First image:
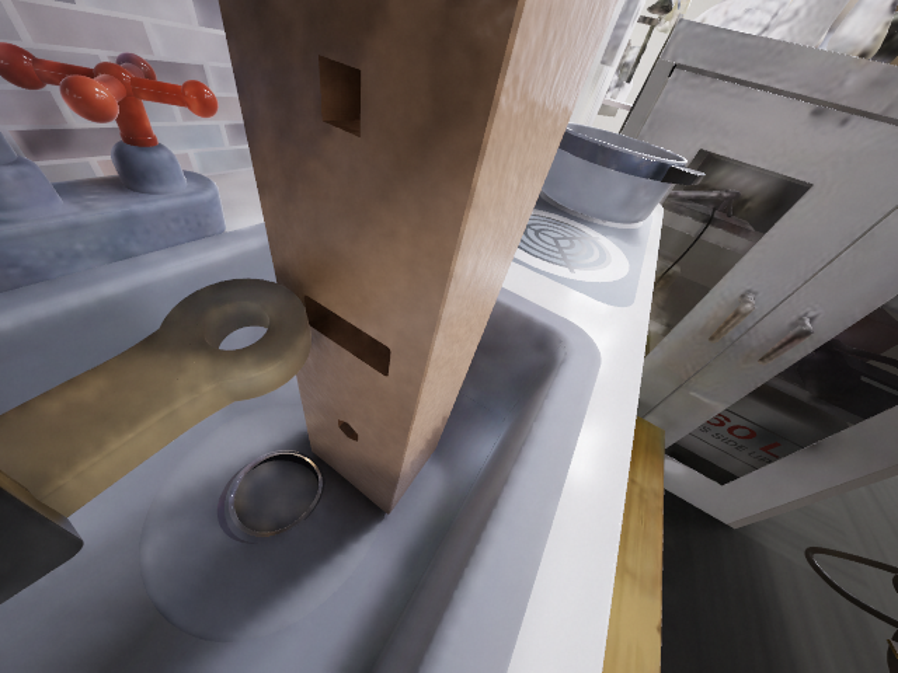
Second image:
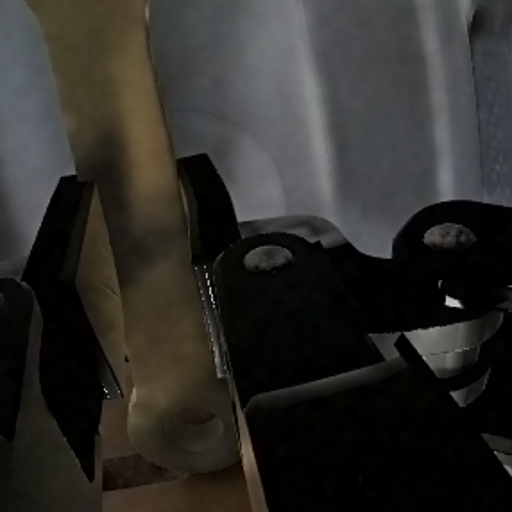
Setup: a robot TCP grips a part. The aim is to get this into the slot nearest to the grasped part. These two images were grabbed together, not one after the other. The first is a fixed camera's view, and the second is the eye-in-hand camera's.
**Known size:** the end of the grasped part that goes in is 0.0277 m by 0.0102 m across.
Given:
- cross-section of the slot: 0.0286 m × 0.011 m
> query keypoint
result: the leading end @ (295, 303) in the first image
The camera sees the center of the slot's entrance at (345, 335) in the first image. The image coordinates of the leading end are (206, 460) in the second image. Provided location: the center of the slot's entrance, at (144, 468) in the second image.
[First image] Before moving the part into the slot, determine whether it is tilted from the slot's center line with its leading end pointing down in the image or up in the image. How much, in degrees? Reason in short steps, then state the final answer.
Leading end at (295, 303)
30 mm back along its center line: (167, 382)
If it were straight, that would be at (159, 372)
The difference has a component of 12.1 px down in the image
At about 5.57 px/mm, that's 12.1 / 5.57 = 2.2 mm
Its back end leans asin(2.2 / 30) = 4° that way, so its leading end points up in the image
So: up, 4 deg
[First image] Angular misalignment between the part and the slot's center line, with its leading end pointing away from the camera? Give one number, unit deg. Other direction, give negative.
-7
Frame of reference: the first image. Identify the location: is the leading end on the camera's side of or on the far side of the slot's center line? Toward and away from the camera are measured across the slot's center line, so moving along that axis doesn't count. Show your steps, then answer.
The first image: leading end at (295, 303), slot at (345, 335)
The second image: leading end at (206, 460), slot at (144, 468)
Let g be the gap along the axis, d the offset away from the first image's camera, and s the offset downward in the first image
s ≈ -13.3 mm
In the first image it looks 4.9 mm out along the axis: 0.87 g + 0.49 d + 0.05 s = 4.9
In the second image it looks 13.6 mm across the axis (right is positive): 0.82 d - 0.57 s = 13.6
Solving: g = 2.3 mm, d = 7.3 mm
So: far side
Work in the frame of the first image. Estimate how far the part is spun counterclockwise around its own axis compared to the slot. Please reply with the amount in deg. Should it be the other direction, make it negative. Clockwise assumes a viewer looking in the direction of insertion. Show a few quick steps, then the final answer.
Across its leading end, its midline runs from (279, 290) to (312, 316)
Matched to the slot, that would run from (279, 291) to (312, 314)
So it's rolled about 6° clockwise
So: -6
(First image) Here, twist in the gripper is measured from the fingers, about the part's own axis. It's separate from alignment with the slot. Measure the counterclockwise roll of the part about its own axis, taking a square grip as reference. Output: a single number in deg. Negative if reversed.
-5
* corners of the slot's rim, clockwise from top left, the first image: (303, 292), (391, 349), (387, 378), (307, 324)
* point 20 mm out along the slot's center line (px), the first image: (275, 384)
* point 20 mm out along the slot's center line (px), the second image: (120, 418)
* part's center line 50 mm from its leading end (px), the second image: (157, 277)
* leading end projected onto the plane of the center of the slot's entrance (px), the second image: (208, 464)
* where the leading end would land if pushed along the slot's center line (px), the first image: (302, 299)
